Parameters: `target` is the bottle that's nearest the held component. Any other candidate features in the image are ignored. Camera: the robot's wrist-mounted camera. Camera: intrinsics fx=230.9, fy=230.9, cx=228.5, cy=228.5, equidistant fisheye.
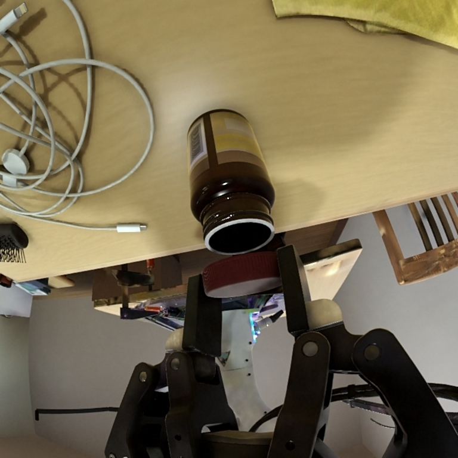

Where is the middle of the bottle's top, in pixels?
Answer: [240, 239]

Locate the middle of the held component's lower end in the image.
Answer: [244, 266]

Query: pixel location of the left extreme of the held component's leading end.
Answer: [202, 274]

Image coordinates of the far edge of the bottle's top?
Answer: [243, 253]

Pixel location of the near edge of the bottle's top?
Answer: [236, 221]

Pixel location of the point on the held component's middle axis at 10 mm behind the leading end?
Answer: [248, 287]

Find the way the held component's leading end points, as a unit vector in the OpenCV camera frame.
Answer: [-0.16, -0.90, 0.42]

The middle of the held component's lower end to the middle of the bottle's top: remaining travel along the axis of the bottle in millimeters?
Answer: 13.7 mm

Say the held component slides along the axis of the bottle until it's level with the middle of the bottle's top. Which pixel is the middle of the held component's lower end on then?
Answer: [239, 241]

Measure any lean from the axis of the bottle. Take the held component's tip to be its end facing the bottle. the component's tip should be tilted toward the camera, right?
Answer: no

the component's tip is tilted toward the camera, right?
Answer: yes

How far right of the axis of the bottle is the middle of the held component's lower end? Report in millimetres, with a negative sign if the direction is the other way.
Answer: -0.5

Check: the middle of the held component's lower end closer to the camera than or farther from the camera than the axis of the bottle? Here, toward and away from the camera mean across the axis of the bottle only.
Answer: farther
